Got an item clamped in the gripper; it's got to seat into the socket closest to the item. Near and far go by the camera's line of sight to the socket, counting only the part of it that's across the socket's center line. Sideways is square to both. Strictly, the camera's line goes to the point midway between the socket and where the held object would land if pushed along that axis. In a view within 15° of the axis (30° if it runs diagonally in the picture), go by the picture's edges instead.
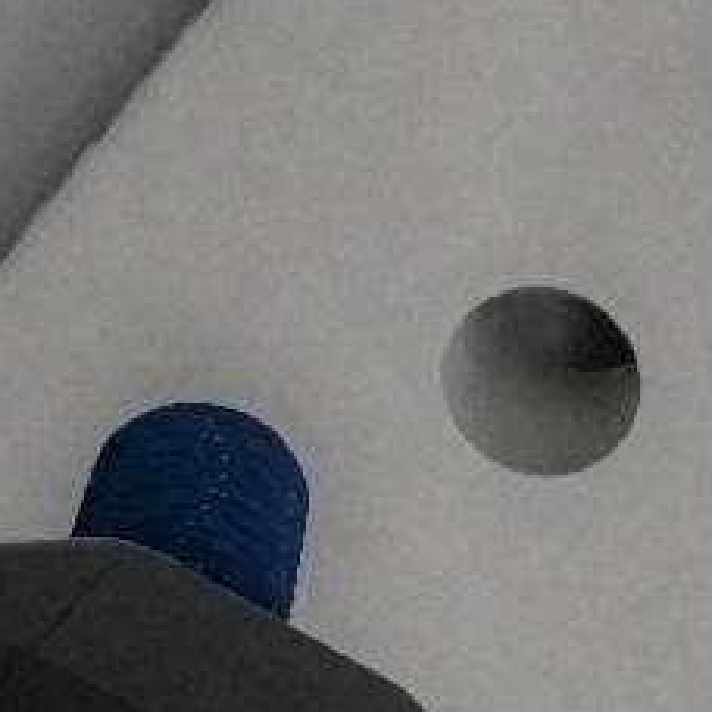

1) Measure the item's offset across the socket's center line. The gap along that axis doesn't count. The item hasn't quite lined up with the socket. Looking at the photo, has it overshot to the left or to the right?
It has overshot to the left.

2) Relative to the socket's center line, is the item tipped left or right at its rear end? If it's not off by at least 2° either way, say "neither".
right

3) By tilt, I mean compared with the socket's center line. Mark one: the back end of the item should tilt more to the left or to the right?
left

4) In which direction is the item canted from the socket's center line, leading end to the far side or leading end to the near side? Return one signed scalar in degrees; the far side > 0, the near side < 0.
-1

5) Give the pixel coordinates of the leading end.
(199, 495)

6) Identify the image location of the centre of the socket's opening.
(539, 383)

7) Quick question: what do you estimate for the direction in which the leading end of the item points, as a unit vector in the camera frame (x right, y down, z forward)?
[0.13, -0.47, 0.87]

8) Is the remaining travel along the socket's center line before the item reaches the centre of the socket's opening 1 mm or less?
no

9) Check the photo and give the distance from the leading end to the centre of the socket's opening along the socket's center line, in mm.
26.9

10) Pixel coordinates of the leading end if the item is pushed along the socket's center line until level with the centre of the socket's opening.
(361, 275)
